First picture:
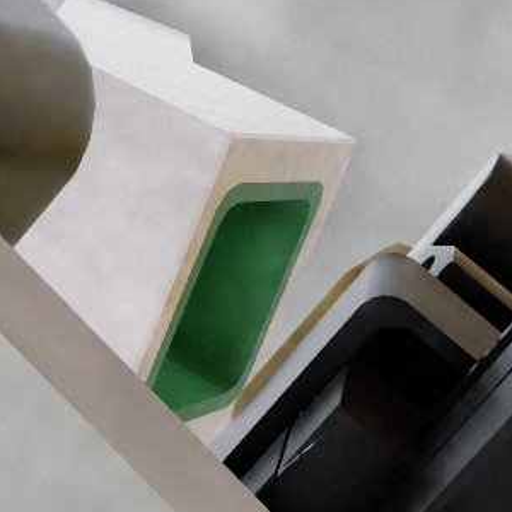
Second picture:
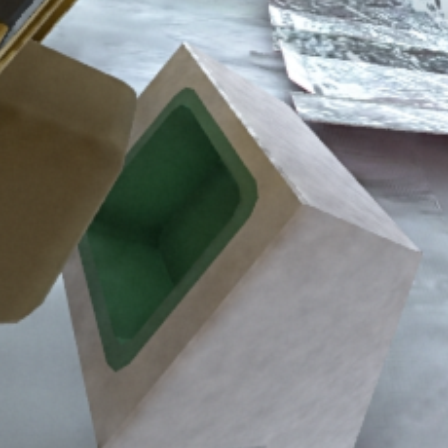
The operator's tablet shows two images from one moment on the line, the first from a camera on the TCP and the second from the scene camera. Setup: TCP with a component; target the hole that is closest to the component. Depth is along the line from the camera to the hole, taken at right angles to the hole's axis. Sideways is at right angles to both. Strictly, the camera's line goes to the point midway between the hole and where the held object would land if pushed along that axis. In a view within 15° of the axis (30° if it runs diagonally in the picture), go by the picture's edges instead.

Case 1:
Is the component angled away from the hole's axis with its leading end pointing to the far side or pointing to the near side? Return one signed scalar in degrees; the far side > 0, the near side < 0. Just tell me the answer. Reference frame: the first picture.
-14

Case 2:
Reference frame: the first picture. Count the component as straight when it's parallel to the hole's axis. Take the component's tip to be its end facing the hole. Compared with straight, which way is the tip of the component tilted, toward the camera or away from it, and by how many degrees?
Toward the camera, 14°

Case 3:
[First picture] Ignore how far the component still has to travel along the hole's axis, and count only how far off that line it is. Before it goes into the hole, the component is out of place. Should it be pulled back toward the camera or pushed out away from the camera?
Pushed out

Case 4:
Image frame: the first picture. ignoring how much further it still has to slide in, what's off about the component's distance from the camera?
it's too close

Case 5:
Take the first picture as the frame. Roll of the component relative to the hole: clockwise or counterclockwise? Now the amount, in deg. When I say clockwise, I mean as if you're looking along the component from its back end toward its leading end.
0°

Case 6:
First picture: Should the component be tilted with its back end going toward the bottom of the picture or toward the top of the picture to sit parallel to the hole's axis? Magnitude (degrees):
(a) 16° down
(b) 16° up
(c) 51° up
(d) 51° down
b

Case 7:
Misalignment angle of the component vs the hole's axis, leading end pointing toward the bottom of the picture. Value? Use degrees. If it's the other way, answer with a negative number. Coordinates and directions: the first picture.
-16
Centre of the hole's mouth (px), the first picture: [232, 303]
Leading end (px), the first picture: [312, 319]
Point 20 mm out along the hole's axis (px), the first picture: [367, 376]
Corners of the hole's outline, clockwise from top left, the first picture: [227, 203], [315, 198], [237, 389], [137, 422]
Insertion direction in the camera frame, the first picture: [-0.86, -0.37, 0.36]
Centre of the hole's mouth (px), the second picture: [155, 210]
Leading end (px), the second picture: [94, 194]
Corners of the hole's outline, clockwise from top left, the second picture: [183, 97], [247, 199], [119, 354], [82, 219]
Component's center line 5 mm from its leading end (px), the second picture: [53, 180]
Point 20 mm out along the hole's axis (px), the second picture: [13, 165]
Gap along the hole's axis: 11.2 mm
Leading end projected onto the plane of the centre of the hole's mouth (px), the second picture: [167, 217]
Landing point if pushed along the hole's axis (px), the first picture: [237, 279]

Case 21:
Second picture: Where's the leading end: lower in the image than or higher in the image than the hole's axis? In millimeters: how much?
0.3 mm lower

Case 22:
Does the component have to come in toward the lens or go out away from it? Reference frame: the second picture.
out

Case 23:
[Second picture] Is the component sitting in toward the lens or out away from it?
in

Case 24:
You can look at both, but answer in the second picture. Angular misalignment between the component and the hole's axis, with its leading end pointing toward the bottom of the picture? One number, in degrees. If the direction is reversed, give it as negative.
1

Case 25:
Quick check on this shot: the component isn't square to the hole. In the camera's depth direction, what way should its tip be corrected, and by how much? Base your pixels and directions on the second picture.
Away from the camera, 21°

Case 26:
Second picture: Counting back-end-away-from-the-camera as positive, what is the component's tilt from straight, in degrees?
21 degrees
